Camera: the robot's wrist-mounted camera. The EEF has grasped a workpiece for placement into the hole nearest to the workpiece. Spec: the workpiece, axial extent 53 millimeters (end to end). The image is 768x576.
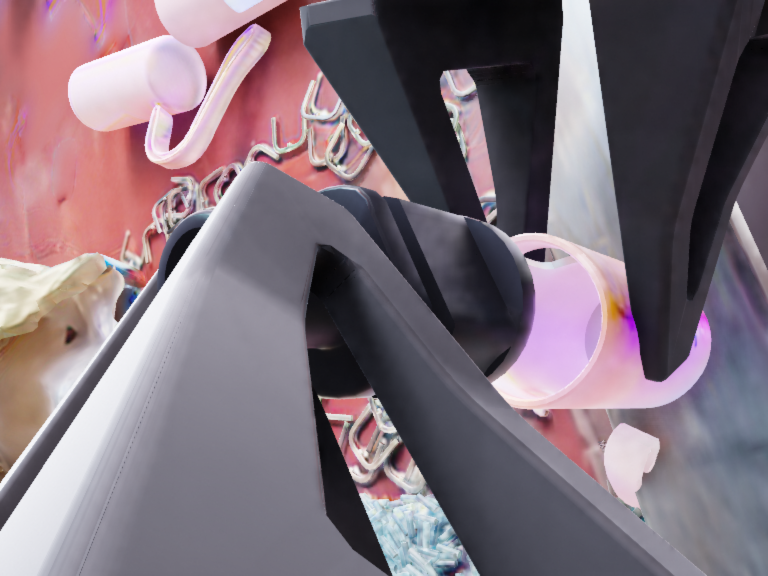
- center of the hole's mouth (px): [524, 319]
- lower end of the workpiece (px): [459, 304]
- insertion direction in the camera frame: [0.62, 0.12, 0.78]
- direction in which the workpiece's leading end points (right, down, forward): [0.60, 0.07, 0.79]
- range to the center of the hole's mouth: 14.0 cm
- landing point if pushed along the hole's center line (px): [517, 315]

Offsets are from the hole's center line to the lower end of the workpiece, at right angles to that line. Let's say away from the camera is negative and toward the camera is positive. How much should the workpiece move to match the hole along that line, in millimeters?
+2 mm
